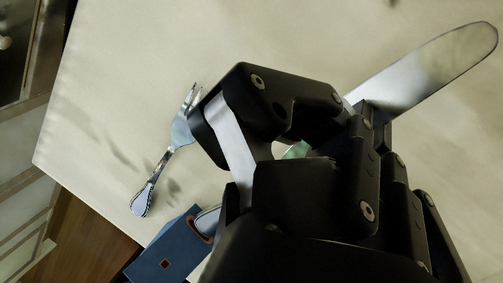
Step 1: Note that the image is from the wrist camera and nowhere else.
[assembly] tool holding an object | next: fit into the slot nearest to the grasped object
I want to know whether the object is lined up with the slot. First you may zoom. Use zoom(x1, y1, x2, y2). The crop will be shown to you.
zoom(150, 180, 250, 280)
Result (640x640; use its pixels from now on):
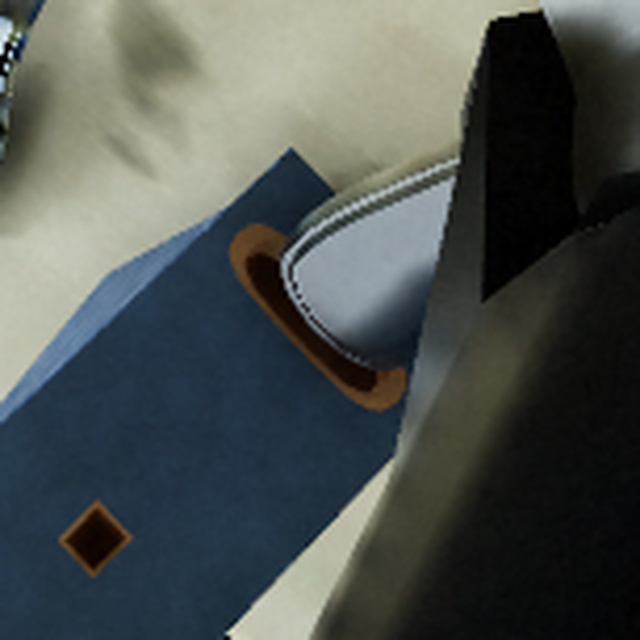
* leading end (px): x=319, y=319
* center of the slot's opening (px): x=317, y=316
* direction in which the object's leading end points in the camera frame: [-0.54, 0.48, 0.69]
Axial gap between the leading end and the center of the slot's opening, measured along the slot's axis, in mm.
Unclear from nearly end-on: probably 0 to 18 mm. A look from the side would help.
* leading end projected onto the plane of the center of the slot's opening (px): x=317, y=321
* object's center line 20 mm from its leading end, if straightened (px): x=338, y=302
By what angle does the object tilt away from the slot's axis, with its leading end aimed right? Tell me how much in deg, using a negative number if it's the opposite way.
-18.5
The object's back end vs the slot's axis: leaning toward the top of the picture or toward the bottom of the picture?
up
